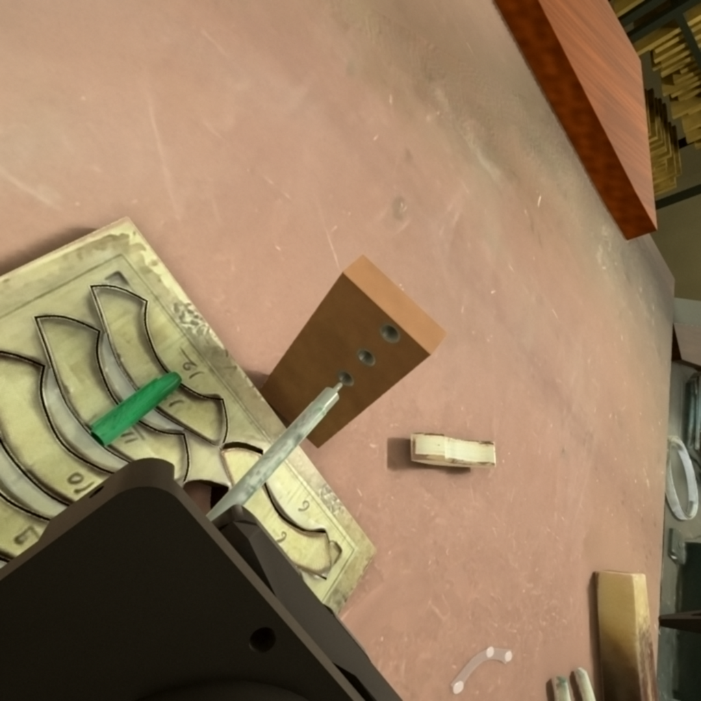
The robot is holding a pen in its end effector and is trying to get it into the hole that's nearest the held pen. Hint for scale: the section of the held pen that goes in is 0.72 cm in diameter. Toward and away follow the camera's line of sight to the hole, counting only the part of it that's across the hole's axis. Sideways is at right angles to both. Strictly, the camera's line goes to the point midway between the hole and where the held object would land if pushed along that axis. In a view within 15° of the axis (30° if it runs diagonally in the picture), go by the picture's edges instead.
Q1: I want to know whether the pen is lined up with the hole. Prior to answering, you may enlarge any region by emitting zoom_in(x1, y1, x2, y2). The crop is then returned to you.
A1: zoom_in(270, 310, 390, 430)
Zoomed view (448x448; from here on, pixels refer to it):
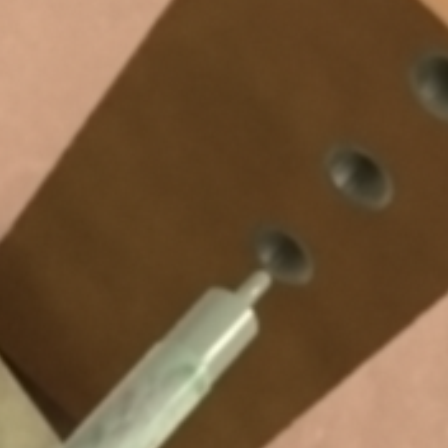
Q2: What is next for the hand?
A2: It's lined up and straight, so slide it straight in.
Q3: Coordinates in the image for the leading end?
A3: (266, 274)
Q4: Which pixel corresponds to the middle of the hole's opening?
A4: (357, 176)
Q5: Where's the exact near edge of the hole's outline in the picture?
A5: (372, 160)
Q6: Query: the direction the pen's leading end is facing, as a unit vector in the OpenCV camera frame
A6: [0.55, -0.57, 0.61]
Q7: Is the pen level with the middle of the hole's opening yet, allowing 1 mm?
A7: No
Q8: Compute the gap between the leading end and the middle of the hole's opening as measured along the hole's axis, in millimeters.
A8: 20 mm
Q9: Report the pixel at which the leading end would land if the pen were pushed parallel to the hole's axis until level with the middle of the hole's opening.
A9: (353, 176)
